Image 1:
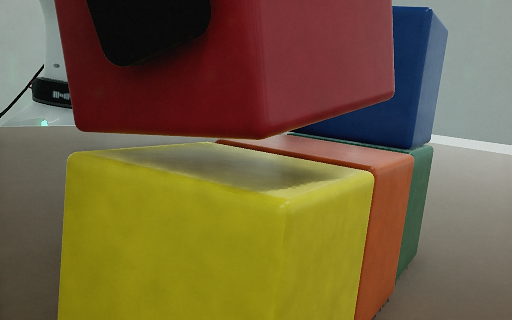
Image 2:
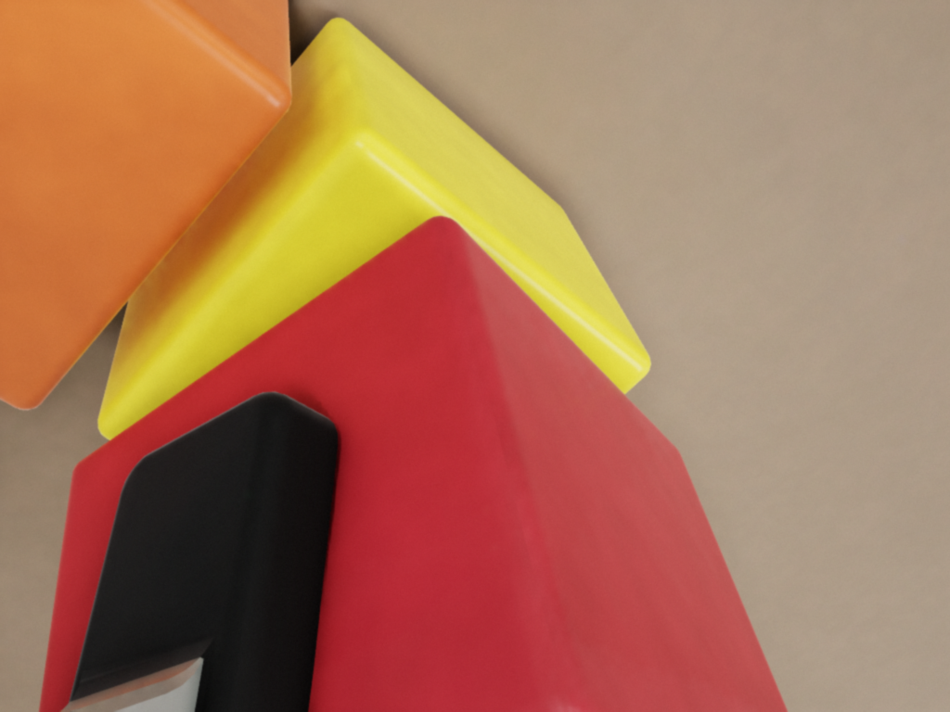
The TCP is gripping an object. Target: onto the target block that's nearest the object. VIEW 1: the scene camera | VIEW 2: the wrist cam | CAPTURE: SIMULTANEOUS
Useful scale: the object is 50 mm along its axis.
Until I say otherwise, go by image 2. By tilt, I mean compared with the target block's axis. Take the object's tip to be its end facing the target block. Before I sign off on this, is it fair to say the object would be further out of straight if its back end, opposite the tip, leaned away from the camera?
Yes
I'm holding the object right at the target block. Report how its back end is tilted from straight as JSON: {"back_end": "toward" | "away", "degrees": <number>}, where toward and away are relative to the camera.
{"back_end": "away", "degrees": 12.2}
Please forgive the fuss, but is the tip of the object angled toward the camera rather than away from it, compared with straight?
Yes
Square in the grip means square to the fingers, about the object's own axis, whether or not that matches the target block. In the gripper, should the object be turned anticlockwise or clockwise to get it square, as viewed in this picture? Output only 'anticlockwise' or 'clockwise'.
anticlockwise
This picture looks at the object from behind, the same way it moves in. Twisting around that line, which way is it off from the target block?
Clockwise.
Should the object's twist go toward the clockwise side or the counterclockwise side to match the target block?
counterclockwise
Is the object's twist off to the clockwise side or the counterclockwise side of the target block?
clockwise
